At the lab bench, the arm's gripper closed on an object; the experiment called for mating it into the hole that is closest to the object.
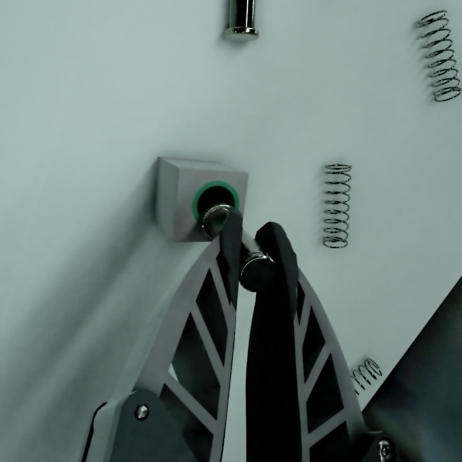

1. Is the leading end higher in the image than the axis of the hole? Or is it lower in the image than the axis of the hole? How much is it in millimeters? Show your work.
Leading end at (219, 220), hole at (216, 205)
Gap along the axis ≈ 2.5 mm
Pushed straight in, it lands at (217, 219)
Its miss has a component of 13.5 px down in the image
Scale that way ≈ 2.19 px/mm
Offset = 13.5 / 2.19 = 6.2 mm
Final answer: 6.2 mm lower

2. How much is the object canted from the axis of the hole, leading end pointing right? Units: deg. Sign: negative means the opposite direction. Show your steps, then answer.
Leading end at (219, 220)
50 mm back along its center line: (250, 263)
If it were straight, that would be at (276, 262)
The difference has a component of 24.9 px left
At about 2.87 px/mm, that's 24.9 / 2.87 = 8.7 mm
Its tail end leans asin(8.7 / 50) = 10° that way, so its leading end points right
Final answer: 10
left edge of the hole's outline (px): (196, 207)
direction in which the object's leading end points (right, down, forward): [-0.22, -0.29, 0.93]
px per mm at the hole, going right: 2.2
